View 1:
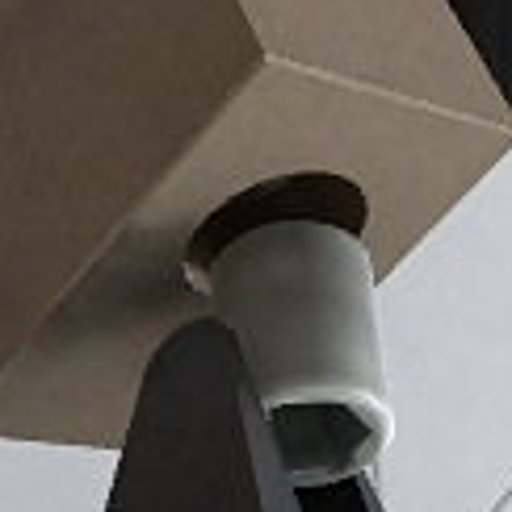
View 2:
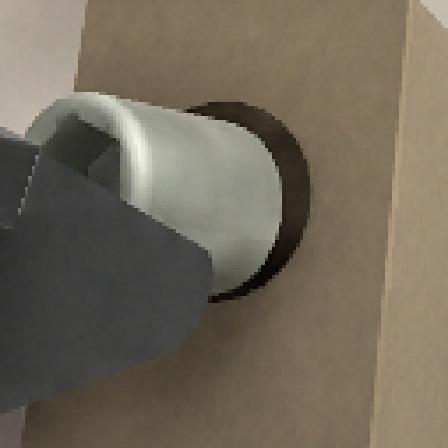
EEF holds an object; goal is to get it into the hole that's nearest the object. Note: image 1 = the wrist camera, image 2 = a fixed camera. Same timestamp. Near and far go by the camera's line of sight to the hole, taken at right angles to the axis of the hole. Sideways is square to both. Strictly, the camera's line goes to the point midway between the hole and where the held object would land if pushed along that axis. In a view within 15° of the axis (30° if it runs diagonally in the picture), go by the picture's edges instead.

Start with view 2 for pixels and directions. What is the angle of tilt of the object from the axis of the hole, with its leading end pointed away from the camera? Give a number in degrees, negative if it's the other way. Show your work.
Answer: Leading end at (218, 208)
10 mm back along its center line: (137, 194)
If it were straight, that would be at (167, 181)
The difference has a component of 22.4 px away from the camera
At about 11.59 px/mm, that's 22.4 / 11.59 = 1.9 mm
Its rear end leans asin(1.9 / 10) = 11° that way, so its leading end points toward the camera
So: -11
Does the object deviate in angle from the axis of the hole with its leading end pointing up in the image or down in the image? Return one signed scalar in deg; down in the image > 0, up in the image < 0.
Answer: -11
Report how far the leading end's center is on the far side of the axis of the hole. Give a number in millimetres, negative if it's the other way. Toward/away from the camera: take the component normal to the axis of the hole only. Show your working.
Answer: View 2: leading end at (218, 208), hole at (216, 200)
View 1: leading end at (290, 268), hole at (277, 237)
Let g be the gap along the axis, d the offset away from view 2's camera, and s the offset downward in view 2
s ≈ 0.5 mm
In view 2 it looks -0.5 mm out along the axis: 0.44 g + 0.9 d = -0.5
In view 1 it looks 2.9 mm out along the axis: 0.83 g - 0.54 d + 0.15 s = 2.9
Solving: g = 2.3 mm, d = -1.7 mm
So: -1.7
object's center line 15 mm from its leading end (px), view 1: (305, 413)
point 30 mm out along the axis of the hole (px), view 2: (43, 108)
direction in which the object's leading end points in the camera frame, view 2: [0.63, 0.23, 0.74]
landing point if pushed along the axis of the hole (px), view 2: (229, 213)
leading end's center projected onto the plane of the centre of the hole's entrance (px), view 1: (281, 248)
